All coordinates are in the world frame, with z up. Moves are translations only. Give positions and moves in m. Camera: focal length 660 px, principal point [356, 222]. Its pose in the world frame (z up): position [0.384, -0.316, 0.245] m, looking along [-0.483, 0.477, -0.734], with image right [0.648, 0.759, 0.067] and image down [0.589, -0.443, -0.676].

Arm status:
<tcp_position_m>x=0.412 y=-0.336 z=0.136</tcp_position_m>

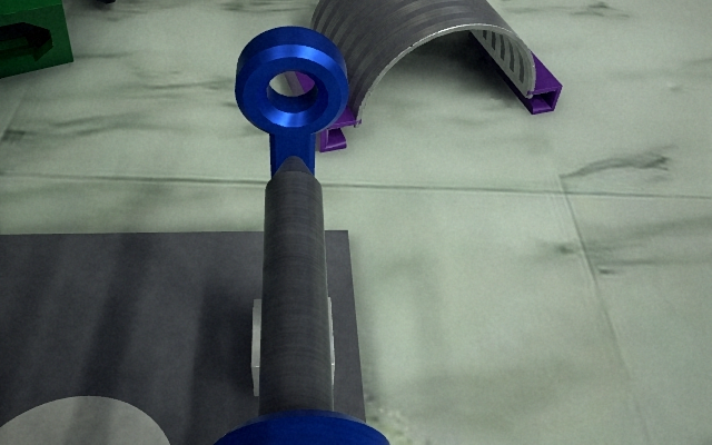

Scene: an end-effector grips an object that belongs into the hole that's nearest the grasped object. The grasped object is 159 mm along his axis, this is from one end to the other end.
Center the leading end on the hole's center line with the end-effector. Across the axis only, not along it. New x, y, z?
x=0.412 y=-0.336 z=0.135
